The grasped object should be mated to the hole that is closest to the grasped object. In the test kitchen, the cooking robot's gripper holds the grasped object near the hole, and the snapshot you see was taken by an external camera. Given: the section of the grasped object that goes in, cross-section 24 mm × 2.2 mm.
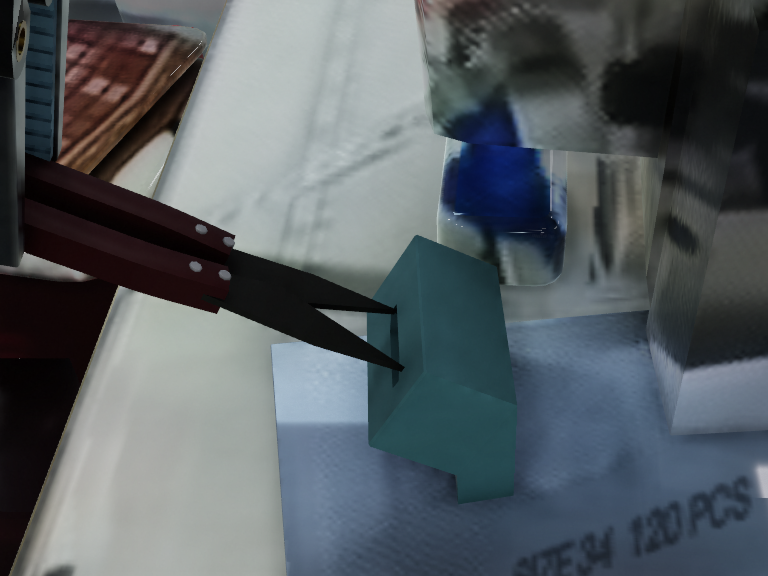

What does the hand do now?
Roll the grasped object 7° clockwise, as seen from its rear end. Move the grasped object 0.15 cm toward the bottom of the picture and 0.23 cm away from the viewer. Then guide it straight in.

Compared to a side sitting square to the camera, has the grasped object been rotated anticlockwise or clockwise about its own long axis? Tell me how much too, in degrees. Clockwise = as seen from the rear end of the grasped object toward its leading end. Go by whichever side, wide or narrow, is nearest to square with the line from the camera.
32° clockwise

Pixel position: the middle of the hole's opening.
[394, 345]

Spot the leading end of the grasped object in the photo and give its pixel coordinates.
[399, 339]

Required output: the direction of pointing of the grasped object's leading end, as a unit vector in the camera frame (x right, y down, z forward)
[0.89, 0.34, 0.31]

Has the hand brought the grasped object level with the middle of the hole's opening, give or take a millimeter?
Yes

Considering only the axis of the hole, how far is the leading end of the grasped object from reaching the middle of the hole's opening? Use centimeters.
0.02 cm

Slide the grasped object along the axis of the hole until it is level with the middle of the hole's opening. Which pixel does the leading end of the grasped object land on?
[400, 340]

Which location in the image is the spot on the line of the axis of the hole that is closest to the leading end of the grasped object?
[393, 344]
